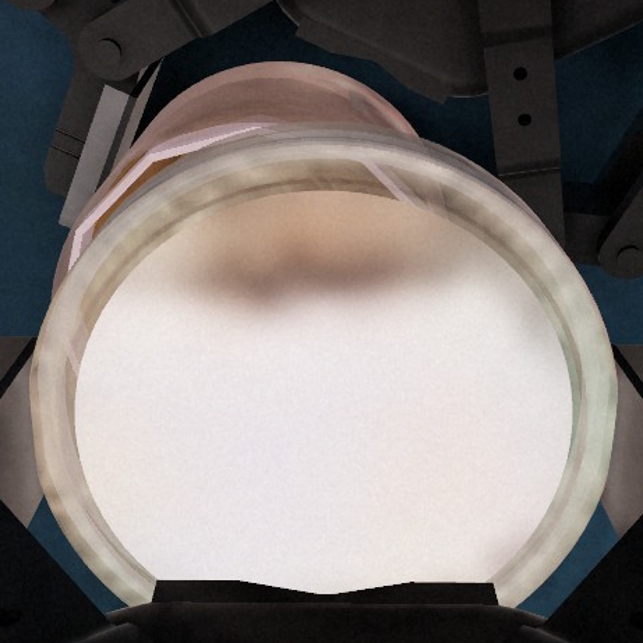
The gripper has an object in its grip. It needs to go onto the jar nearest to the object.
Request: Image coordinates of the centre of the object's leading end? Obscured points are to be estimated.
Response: (324, 390)
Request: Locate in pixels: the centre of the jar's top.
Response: (255, 328)
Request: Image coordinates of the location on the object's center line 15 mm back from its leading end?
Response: (324, 436)
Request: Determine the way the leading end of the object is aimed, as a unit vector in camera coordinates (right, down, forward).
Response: [-0.02, -0.35, 0.94]
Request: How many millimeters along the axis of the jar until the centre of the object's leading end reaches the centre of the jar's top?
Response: 34 mm
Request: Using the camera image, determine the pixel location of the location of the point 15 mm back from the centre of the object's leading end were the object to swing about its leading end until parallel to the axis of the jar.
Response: (325, 438)
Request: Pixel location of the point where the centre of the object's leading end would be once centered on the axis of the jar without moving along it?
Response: (243, 413)
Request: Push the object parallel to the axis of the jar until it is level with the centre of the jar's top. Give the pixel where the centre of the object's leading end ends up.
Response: (323, 308)
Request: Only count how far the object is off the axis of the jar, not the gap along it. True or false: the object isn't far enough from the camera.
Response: True
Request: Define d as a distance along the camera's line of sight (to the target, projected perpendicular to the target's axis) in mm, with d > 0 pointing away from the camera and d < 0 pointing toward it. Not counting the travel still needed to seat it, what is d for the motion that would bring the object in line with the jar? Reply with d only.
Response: 5
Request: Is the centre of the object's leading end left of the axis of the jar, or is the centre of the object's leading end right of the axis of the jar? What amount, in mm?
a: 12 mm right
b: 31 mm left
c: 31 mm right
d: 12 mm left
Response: a
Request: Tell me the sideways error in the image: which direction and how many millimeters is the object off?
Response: Right, 12 mm
